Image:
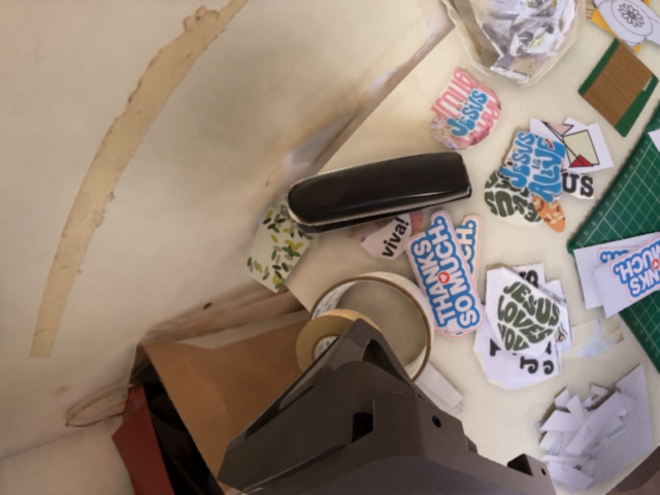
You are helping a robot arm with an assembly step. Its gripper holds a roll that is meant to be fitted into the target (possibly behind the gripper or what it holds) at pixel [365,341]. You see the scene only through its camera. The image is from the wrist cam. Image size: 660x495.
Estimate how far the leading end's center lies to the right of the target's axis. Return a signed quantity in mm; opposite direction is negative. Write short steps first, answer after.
Leading end at (346, 351), target at (365, 341)
Gap along the axis ≈ 30.6 mm
Pushed straight in, it lands at (360, 337)
Its miss has a component of 4.9 px to the left
Scale that way ≈ 1.57 px/mm
Offset = 4.9 / 1.57 = 3.1 mm
Answer: -3.1

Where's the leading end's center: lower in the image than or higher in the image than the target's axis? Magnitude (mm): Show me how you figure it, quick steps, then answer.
Leading end at (346, 351), target at (365, 341)
Gap along the axis ≈ 30.6 mm
Pushed straight in, it lands at (360, 337)
Its miss has a component of 3.5 px toward the top of the picture
Scale that way ≈ 1.54 px/mm
Offset = 3.5 / 1.54 = 2.3 mm
Answer: higher, 2.3 mm

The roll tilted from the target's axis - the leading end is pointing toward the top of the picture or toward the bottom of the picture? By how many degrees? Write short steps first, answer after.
Leading end at (346, 351)
10 mm back along its center line: (338, 358)
If it were straight, that would be at (340, 356)
The difference has a component of 1.8 px toward the bottom of the picture
At about 1.85 px/mm, that's 1.8 / 1.85 = 1.0 mm
Its rear end leans asin(1.0 / 10) = 6° that way, so its leading end points toward the top of the picture
Answer: up, 6 deg

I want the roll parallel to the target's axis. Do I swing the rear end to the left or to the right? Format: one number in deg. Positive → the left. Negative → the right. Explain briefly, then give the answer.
Leading end at (346, 351)
10 mm back along its center line: (338, 358)
If it were straight, that would be at (340, 356)
The difference has a component of 2.0 px to the left
At about 1.89 px/mm, that's 2.0 / 1.89 = 1.1 mm
Its rear end leans asin(1.1 / 10) = 6° that way, so its leading end points to the right
Answer: -6
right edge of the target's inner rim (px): (426, 344)
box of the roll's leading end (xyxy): [307, 309, 388, 389]
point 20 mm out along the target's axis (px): (356, 350)
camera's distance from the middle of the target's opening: 20.5 cm
